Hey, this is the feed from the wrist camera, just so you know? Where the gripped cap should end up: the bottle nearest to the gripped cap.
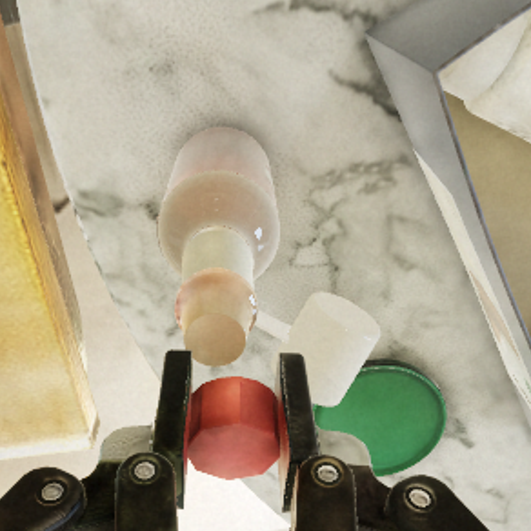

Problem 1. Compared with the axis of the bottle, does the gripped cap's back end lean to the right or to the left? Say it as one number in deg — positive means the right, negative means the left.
0
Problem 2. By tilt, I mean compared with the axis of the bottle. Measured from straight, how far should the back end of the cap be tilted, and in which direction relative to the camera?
15°, toward the camera
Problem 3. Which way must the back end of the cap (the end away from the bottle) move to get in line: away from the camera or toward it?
Toward it
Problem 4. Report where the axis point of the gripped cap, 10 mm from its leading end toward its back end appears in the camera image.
(233, 438)
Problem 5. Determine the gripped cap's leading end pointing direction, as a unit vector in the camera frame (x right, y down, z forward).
[0.00, -0.68, 0.73]
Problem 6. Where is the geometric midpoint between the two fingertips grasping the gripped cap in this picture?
(232, 377)
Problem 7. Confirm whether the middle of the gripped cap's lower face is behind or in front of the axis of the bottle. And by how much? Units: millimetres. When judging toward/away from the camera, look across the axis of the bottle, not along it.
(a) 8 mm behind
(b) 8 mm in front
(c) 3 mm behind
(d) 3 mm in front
a
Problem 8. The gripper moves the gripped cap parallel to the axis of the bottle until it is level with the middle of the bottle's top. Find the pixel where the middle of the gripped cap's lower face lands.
(233, 363)
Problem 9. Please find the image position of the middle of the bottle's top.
(215, 340)
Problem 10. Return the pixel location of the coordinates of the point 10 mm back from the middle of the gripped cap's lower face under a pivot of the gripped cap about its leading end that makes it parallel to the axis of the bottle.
(233, 430)
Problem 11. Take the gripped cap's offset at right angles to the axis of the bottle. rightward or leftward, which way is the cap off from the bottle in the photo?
rightward
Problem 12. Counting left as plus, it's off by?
-5 mm
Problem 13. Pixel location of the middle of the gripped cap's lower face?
(233, 407)
